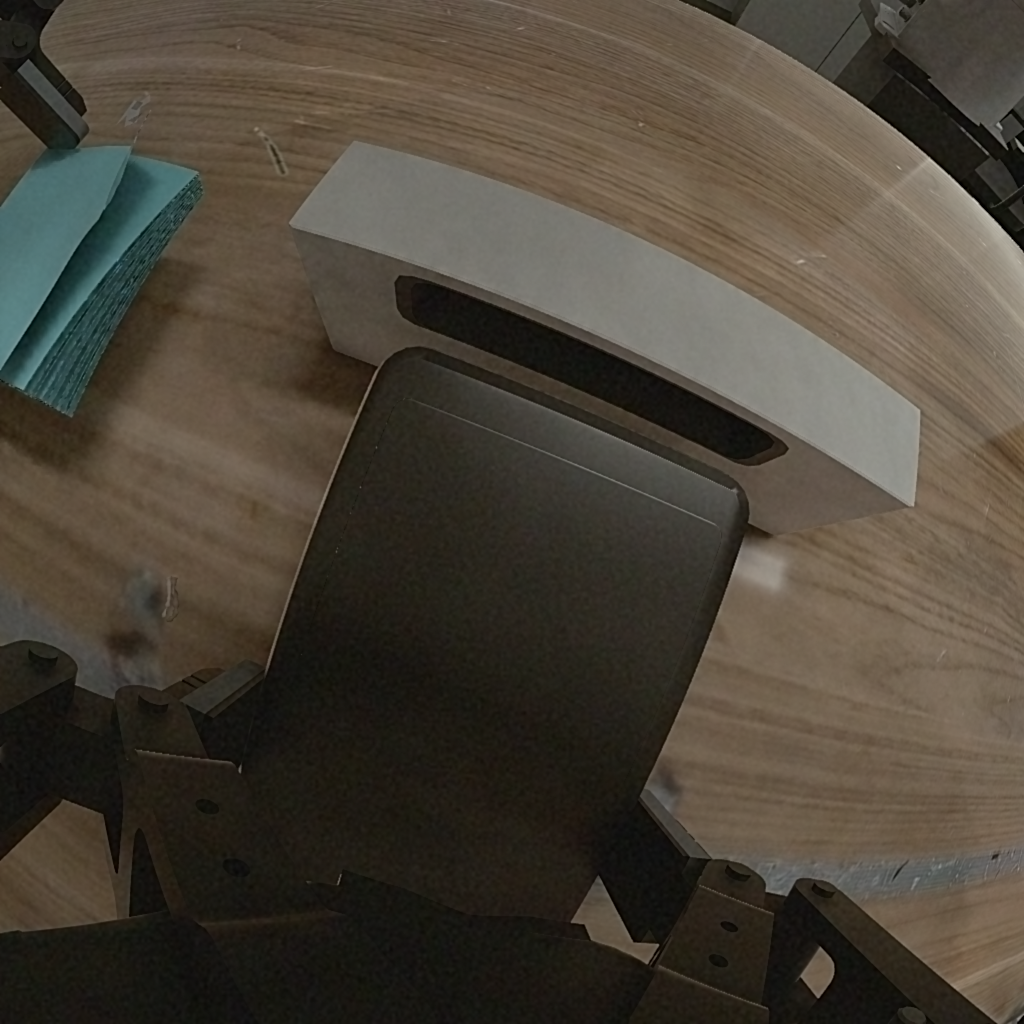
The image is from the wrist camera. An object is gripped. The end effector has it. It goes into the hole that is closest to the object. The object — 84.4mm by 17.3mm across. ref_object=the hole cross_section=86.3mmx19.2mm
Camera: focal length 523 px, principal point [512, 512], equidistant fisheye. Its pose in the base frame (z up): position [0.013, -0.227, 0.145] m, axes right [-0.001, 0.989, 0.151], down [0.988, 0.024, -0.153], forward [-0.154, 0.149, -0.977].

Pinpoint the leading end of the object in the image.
[582, 414]

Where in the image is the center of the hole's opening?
[595, 374]

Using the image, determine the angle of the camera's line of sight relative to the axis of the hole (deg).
61 deg

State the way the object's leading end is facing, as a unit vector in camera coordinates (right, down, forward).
[0.36, -0.93, 0.07]

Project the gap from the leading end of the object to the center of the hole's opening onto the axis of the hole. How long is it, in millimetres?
10.1 mm

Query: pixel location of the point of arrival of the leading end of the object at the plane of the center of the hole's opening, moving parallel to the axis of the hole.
[596, 374]

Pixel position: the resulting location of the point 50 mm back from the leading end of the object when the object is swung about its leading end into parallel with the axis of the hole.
[497, 644]

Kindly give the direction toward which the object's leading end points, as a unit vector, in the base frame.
[-0.93, 0.34, 0.13]

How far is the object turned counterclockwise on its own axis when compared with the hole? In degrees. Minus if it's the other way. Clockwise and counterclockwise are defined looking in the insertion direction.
-1

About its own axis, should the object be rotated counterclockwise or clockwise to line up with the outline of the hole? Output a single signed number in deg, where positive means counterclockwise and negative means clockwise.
1

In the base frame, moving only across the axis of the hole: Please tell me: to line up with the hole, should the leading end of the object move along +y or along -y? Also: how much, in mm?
-y, 0.2 mm

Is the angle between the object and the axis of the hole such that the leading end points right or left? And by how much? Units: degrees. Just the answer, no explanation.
Right, 1 deg

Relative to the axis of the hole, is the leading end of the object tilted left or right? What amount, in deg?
Right, 1 deg

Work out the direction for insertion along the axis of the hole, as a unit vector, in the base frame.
[-0.94, 0.35, 0.00]

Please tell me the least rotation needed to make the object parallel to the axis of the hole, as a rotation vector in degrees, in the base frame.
[-3, -7, -1]

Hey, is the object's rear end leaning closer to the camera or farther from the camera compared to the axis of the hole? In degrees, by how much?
Farther, 8 deg

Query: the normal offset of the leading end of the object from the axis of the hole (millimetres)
0.4 mm
